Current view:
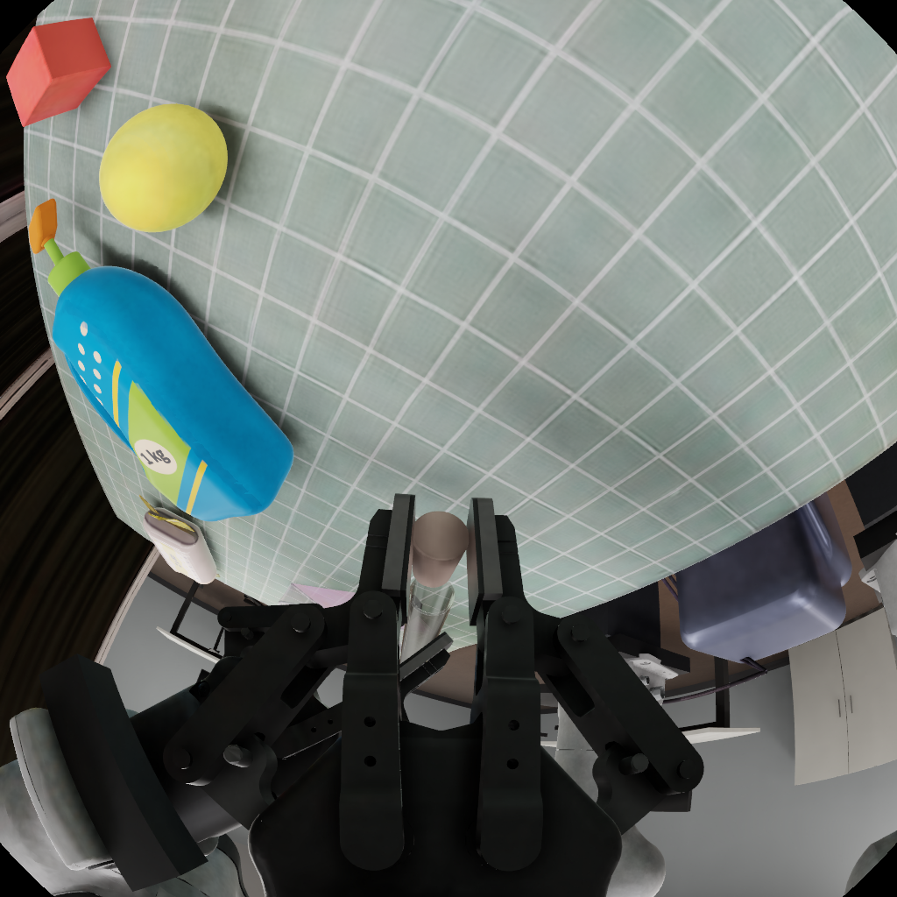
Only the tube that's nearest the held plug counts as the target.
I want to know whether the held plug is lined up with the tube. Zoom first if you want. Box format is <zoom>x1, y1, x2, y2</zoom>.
<zoom>350, 530, 490, 670</zoom>
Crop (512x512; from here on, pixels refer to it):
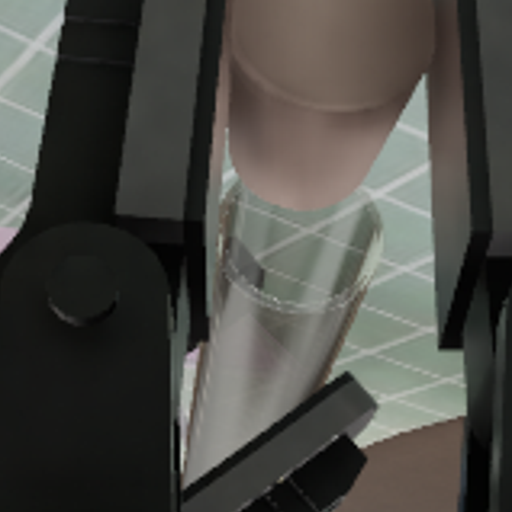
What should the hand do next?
Swing the held plug's rear end 2 degrees nearer to the camera, pivoting on its leading end. Shift the held plug 2.3 mm to the right and 4.4 mm nearer to the camera. Then slide it straight in.
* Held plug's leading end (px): (300, 146)
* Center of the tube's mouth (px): (300, 231)
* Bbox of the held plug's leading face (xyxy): [226, 83, 372, 213]
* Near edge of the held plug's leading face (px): (283, 210)
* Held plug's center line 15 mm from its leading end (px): (316, 80)
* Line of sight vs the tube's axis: 21 degrees
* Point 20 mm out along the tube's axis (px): (319, 163)
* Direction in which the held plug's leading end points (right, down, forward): [-0.14, 0.68, 0.72]
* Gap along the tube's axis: 13.2 mm
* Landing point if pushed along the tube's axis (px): (288, 192)
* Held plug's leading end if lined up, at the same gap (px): (312, 188)
